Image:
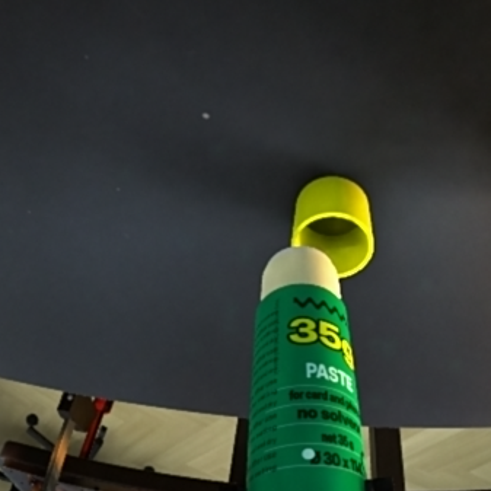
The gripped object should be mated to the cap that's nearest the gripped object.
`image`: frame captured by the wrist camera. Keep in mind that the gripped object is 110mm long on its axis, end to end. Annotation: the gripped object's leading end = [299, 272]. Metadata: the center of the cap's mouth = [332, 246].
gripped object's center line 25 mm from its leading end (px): [301, 320]
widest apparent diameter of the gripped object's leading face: 67 px
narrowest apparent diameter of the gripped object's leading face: 52 px
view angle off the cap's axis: 37 degrees
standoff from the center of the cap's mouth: 8.8 mm
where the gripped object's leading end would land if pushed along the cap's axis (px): [300, 257]
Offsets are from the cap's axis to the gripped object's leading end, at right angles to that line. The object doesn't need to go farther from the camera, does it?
No, it doesn't.
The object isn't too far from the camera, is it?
Yes, it is.
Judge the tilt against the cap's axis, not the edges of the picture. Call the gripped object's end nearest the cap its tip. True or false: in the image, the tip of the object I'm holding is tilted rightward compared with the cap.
False
